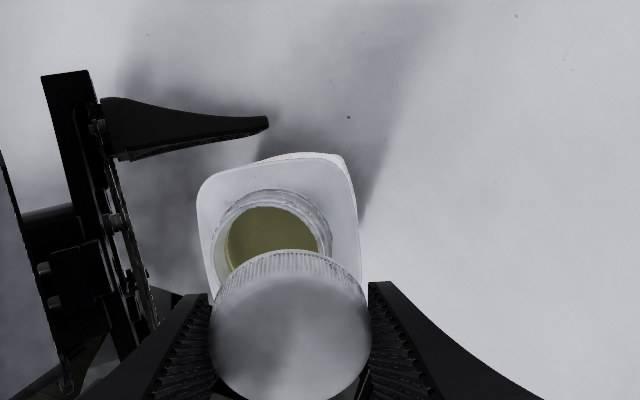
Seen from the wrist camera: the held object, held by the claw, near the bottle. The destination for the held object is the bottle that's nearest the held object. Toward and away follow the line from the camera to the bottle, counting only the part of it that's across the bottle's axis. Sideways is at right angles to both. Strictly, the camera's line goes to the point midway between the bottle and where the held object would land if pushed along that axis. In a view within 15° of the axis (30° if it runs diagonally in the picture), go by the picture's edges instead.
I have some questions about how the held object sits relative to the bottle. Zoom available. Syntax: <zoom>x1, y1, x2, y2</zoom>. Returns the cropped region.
<zoom>170, 90, 470, 390</zoom>
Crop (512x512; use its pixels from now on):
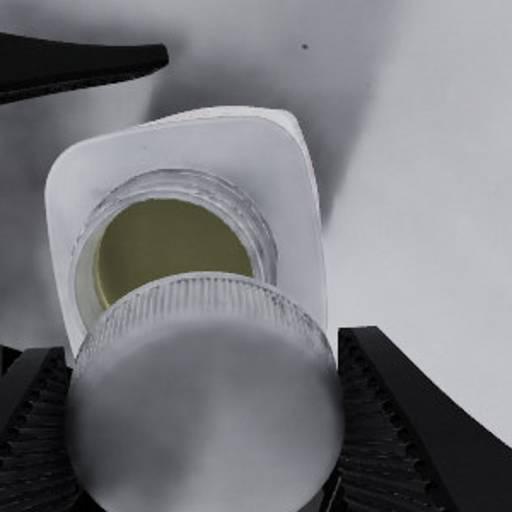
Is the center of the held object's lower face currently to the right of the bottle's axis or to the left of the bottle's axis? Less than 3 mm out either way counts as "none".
right
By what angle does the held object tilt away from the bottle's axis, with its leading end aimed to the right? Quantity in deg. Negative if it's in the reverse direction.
-13
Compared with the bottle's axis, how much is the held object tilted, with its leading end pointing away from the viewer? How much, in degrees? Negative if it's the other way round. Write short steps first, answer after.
Leading end at (206, 389)
10 mm back along its center line: (206, 431)
If it were straight, that would be at (197, 415)
The difference has a component of 12.2 px away from the viewer
At about 6.92 px/mm, that's 12.2 / 6.92 = 1.8 mm
Its rear end leans asin(1.8 / 10) = 10° that way, so its leading end points toward the viewer
Answer: -10
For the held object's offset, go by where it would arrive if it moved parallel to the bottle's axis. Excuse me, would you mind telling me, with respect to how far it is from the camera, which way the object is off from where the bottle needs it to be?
Too far from the camera
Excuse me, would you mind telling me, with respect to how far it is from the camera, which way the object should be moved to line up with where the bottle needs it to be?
Nearer the camera
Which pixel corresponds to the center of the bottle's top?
(164, 288)
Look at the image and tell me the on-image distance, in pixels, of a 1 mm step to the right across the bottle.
5.6
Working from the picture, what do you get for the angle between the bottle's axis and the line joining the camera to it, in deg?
16
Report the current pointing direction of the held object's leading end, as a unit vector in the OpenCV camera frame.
[-0.07, -0.36, 0.93]
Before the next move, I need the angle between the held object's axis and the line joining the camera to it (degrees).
35
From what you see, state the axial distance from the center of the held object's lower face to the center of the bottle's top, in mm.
23.2
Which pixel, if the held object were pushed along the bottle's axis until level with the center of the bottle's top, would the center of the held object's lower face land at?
(220, 342)
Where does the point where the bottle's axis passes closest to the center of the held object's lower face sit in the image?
(138, 324)
